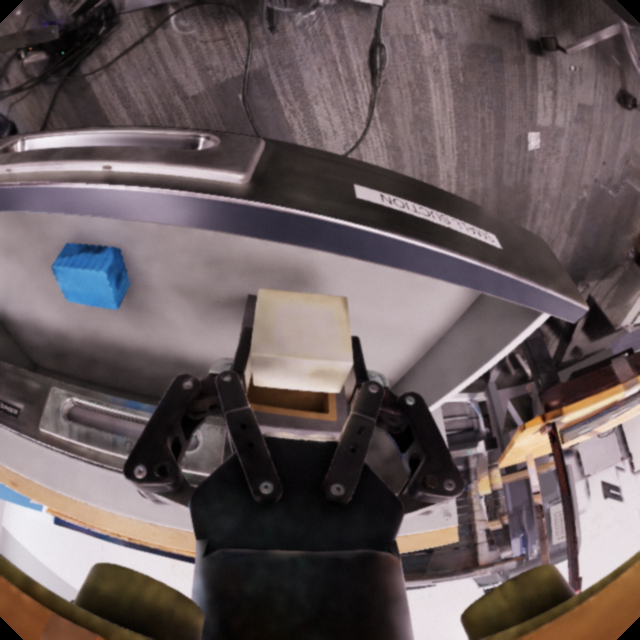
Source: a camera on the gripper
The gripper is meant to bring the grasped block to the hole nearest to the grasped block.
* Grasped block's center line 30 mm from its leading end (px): [302, 333]
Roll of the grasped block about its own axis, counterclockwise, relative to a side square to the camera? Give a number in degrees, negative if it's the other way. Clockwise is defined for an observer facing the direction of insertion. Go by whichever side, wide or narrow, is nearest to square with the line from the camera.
7
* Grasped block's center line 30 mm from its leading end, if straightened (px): [308, 331]
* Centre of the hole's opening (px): [289, 377]
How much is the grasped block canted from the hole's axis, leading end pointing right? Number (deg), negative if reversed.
6
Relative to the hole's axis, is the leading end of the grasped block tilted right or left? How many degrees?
Right, 6 deg
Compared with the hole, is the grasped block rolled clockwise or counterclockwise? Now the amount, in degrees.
Counterclockwise, 1 deg
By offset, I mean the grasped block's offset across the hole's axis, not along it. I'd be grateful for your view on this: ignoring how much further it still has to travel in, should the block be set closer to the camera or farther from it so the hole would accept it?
closer
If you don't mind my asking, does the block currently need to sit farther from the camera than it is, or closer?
closer
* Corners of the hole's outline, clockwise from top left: [253, 342], [327, 353], [328, 413], [245, 403]
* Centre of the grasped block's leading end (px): [297, 358]
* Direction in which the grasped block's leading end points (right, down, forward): [-0.15, 0.58, 0.80]
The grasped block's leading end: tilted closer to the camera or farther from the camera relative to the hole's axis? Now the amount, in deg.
Farther, 5 deg
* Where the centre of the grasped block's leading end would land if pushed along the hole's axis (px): [290, 374]
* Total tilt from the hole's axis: 7 deg
